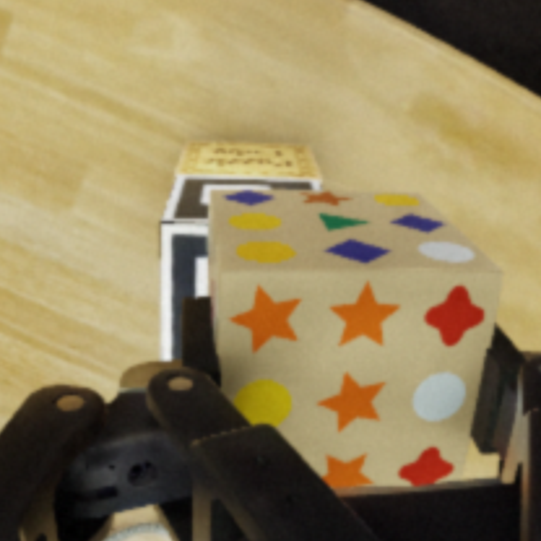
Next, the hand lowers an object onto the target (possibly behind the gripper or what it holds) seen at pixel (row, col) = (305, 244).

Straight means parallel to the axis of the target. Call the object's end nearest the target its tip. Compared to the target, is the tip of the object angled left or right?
Left.
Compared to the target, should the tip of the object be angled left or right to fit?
Right.
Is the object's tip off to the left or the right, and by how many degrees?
The left, 4°
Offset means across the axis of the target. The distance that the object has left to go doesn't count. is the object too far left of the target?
no
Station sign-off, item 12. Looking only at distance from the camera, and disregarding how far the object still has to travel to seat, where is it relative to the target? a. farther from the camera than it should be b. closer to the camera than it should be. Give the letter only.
b
